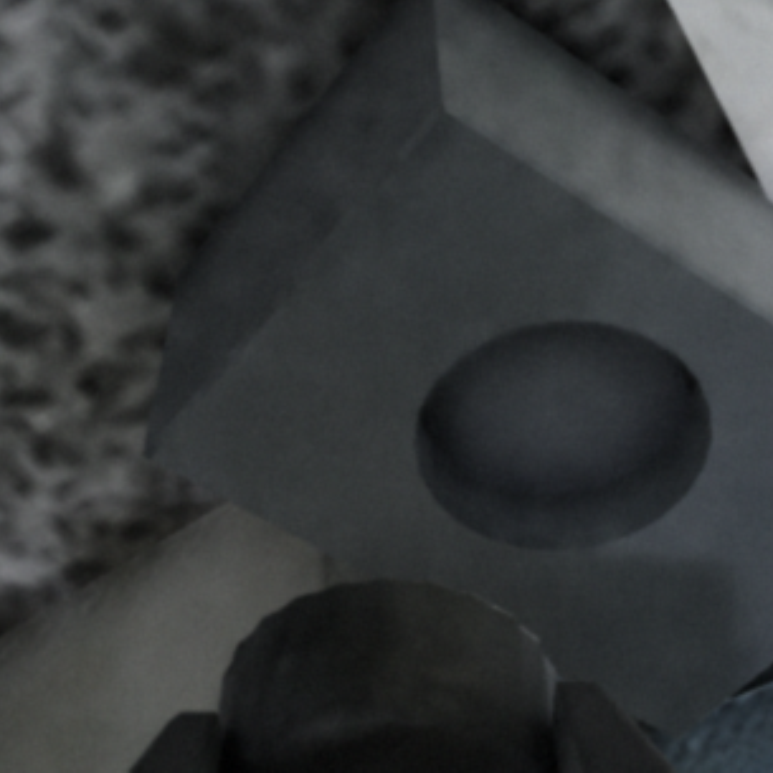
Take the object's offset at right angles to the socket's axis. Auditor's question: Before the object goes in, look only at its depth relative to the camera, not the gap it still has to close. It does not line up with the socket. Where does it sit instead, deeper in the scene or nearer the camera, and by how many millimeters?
Nearer the camera, 1.8 mm
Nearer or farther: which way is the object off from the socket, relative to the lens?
Nearer
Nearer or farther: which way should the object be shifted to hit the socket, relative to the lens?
Farther
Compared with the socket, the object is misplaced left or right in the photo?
Left
